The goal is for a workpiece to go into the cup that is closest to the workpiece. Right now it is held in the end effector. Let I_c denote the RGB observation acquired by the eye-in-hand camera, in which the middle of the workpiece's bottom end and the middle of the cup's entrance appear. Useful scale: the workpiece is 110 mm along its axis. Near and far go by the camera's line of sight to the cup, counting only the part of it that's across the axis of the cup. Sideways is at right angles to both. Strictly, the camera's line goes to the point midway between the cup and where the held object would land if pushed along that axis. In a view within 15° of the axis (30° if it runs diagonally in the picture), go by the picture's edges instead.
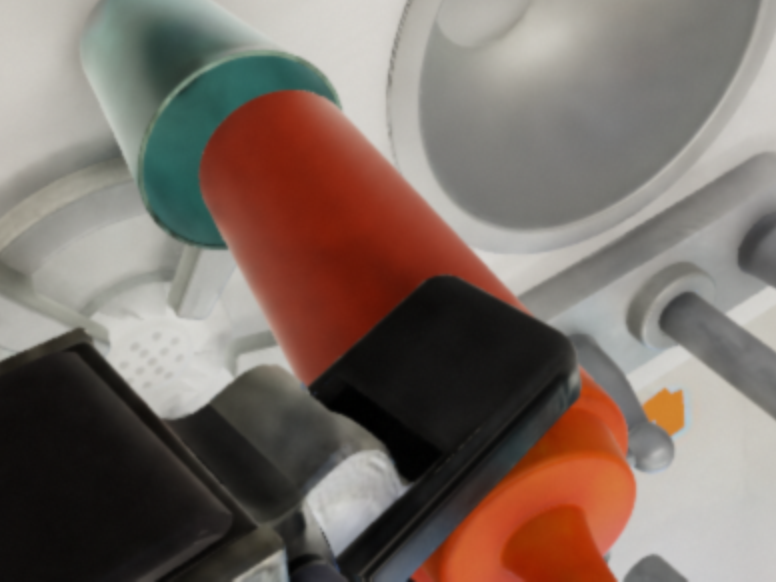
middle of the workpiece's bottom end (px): (276, 162)
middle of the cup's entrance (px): (245, 155)
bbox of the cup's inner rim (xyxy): [143, 56, 339, 246]
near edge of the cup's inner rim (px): (184, 86)
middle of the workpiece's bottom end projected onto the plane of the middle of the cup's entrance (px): (265, 150)
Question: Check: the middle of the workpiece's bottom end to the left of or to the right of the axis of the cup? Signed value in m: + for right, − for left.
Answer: 0.0039
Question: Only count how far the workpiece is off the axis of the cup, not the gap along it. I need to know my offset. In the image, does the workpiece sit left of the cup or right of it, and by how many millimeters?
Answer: Right of it, 3.9 mm
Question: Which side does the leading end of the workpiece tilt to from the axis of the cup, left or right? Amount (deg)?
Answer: right, 4°
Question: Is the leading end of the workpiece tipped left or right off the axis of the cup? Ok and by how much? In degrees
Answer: right, 4°
